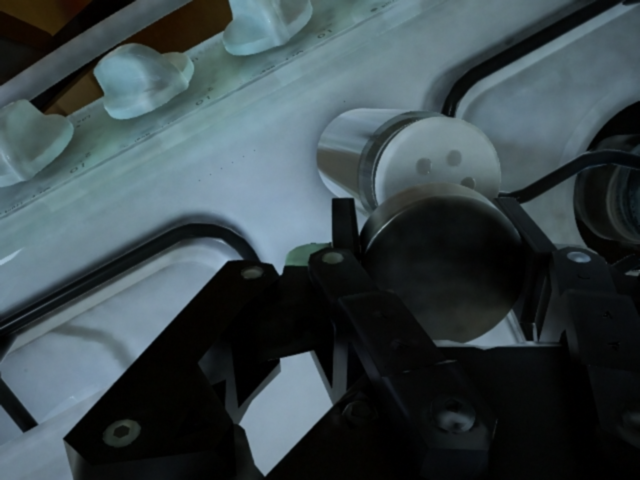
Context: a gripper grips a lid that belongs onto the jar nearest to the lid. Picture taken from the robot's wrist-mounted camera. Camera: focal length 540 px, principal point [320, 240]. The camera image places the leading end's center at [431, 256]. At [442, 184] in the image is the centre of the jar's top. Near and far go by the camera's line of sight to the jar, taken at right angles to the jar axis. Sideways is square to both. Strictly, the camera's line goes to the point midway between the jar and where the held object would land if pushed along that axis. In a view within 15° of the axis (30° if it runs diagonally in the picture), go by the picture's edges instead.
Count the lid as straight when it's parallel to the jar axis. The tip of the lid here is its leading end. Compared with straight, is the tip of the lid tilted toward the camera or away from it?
The tip is tilted 6° away from the camera.
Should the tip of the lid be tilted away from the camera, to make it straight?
No
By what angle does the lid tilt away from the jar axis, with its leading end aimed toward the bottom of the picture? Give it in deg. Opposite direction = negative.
-11
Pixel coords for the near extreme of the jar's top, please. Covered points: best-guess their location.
[388, 154]
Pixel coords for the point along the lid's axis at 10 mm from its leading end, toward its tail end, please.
[439, 270]
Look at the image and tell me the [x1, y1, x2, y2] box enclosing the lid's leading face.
[354, 181, 509, 323]
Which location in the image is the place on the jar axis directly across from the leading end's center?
[463, 191]
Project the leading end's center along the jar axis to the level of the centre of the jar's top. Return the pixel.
[414, 244]
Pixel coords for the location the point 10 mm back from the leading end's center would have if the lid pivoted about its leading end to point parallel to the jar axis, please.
[446, 266]
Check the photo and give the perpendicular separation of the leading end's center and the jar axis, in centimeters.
2.00 cm
